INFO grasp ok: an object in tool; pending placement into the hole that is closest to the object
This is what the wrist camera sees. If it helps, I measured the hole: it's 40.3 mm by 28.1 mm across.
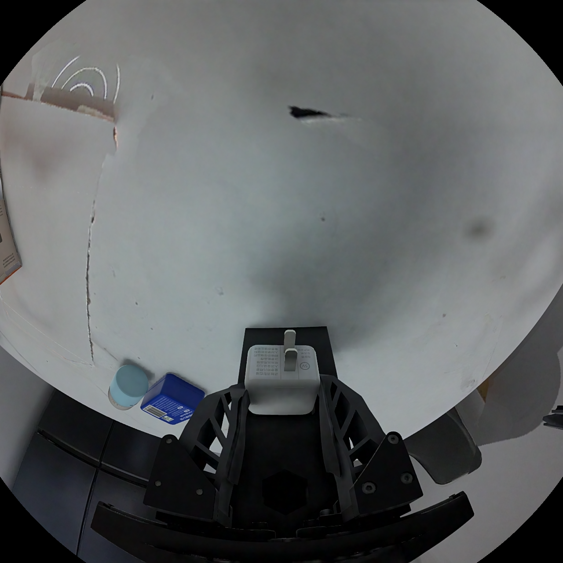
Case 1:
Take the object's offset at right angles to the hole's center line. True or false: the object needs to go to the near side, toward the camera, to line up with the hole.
False
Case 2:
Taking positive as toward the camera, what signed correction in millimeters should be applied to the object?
-3 mm
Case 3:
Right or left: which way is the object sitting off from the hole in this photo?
left
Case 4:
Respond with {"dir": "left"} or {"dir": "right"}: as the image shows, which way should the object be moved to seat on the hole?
{"dir": "right"}
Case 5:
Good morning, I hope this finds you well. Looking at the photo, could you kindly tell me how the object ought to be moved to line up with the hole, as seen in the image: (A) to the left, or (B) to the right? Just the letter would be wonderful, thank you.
B
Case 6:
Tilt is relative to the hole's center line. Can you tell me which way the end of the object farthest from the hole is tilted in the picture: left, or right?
Right
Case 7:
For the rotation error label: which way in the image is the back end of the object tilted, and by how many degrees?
Right, 3°
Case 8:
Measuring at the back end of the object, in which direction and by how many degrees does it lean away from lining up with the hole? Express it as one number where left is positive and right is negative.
-3°
